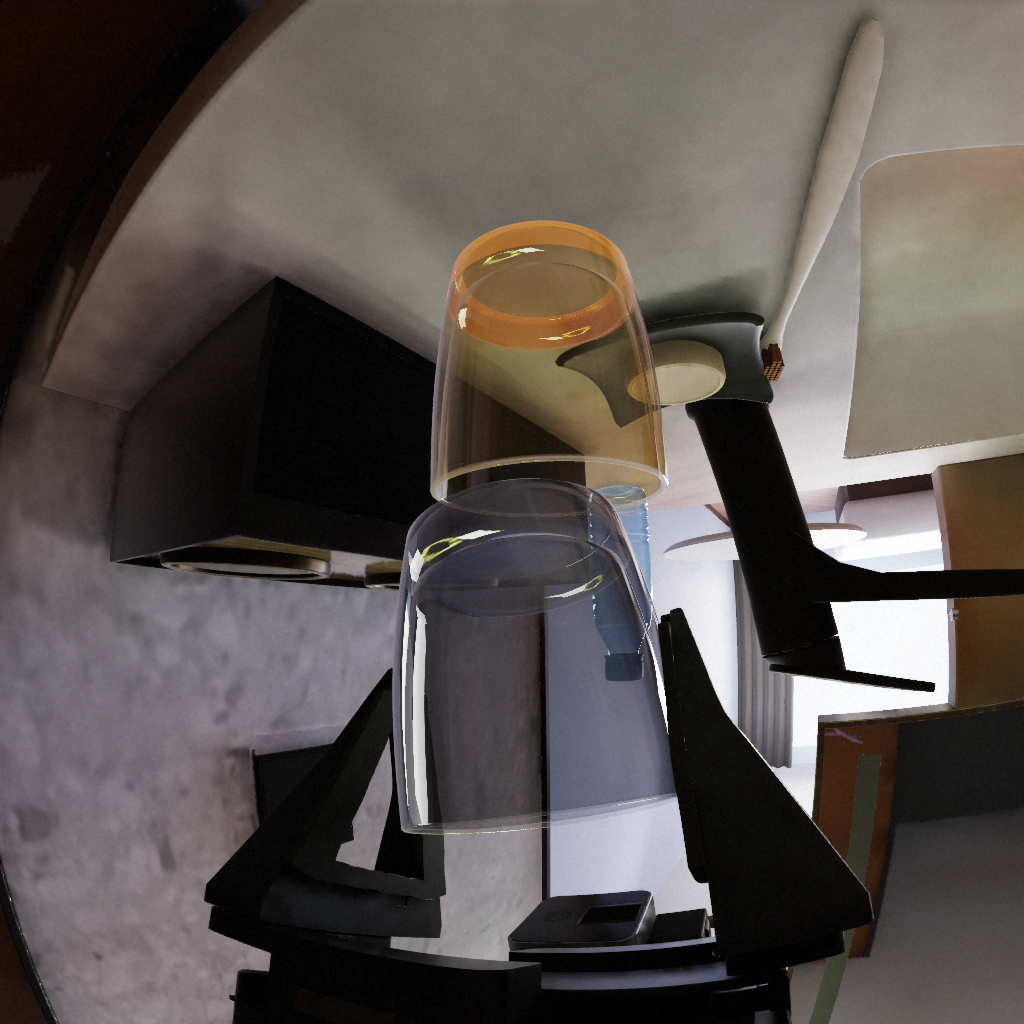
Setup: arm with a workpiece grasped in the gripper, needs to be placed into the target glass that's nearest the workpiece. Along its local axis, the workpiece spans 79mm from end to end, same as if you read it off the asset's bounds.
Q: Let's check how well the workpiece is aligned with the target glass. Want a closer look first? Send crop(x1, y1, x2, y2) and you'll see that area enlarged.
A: crop(220, 370, 750, 900)
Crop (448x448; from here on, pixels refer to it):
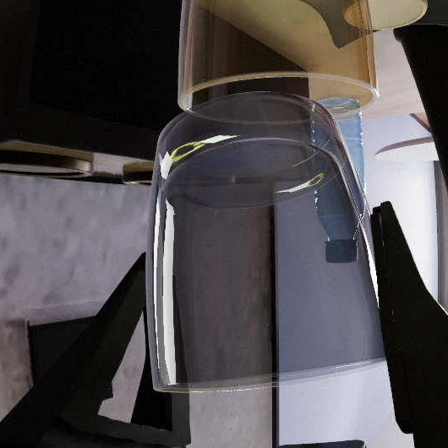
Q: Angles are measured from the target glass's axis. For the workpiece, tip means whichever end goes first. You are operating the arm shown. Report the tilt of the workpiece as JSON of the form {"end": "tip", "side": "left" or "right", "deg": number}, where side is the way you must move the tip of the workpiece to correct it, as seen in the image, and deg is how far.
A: {"end": "tip", "side": "right", "deg": 6}
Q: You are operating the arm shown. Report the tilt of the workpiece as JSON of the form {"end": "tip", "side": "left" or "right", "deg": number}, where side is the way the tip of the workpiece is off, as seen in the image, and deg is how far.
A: {"end": "tip", "side": "left", "deg": 6}
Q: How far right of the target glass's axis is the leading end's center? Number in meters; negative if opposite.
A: -0.0111
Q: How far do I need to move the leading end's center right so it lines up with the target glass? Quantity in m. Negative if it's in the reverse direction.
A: 0.0111
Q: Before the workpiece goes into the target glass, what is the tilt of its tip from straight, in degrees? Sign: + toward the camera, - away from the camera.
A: -20°
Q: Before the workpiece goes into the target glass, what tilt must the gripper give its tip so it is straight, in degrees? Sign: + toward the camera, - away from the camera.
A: +20°
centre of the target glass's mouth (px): [278, 105]
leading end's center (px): [247, 141]
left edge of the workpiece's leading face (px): [159, 151]
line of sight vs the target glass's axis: 77°
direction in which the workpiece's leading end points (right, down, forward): [-0.11, -0.84, 0.52]
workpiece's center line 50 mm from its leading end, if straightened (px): [250, 286]
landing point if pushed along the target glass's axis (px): [247, 104]
